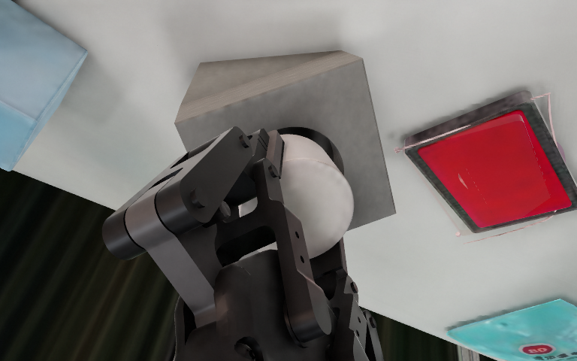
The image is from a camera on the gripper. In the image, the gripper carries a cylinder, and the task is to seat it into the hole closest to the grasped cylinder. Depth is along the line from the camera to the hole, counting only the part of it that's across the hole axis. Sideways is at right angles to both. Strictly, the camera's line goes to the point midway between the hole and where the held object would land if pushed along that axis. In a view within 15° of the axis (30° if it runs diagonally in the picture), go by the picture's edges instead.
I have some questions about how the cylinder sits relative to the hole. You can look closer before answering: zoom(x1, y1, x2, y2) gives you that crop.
zoom(160, 100, 360, 300)
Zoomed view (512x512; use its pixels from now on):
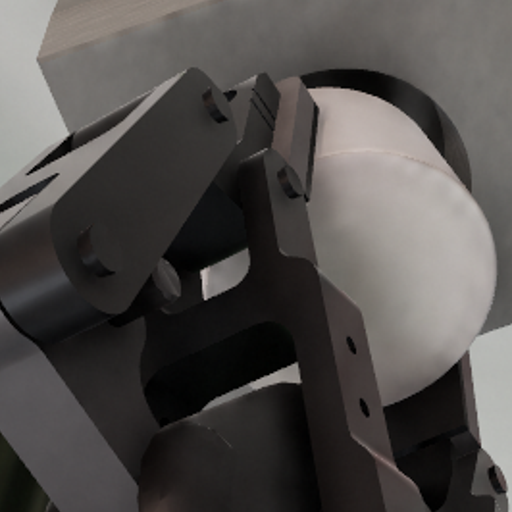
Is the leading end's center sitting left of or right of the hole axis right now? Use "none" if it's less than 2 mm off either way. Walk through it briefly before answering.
Leading end at x=320, y=208, hole at x=339, y=200
Gap along the axis ≈ 3.3 mm
Pushed straight in, it lands at x=317, y=202
Its miss has a component of 20.5 px left
Scale that way ≈ 4.64 px/mm
Offset = 20.5 / 4.64 = 4.4 mm
Final answer: Left
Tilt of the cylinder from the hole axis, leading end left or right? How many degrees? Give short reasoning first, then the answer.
Leading end at x=320, y=208
30 mm back along its center line: x=347, y=272
If it were straight, that would be at x=345, y=271
The difference has a component of 1.3 px right
At about 5.37 px/mm, that's 1.3 / 5.37 = 0.2 mm
Its back end leans asin(0.2 / 30) = 0° that way
Final answer: 0°
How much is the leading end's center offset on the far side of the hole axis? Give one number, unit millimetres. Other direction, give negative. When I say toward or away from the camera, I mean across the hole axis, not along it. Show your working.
Leading end at x=320, y=208, hole at x=339, y=200
Gap along the axis ≈ 3.3 mm
Pushed straight in, it lands at x=317, y=202
Its miss has a component of 7.5 px closer to the camera
Scale that way ≈ 4.22 px/mm
Offset = 7.5 / 4.22 = 1.8 mm
Final answer: -1.8
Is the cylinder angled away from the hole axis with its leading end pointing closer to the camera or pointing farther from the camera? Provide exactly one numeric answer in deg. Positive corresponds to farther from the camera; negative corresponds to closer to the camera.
-1
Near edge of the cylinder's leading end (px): x=272, y=97
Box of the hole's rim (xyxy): [202, 68, 471, 320]
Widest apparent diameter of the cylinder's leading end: 254 px
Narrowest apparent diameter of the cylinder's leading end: 228 px
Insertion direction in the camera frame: [-0.16, -0.39, 0.91]
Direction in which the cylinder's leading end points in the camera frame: [-0.18, -0.40, 0.90]
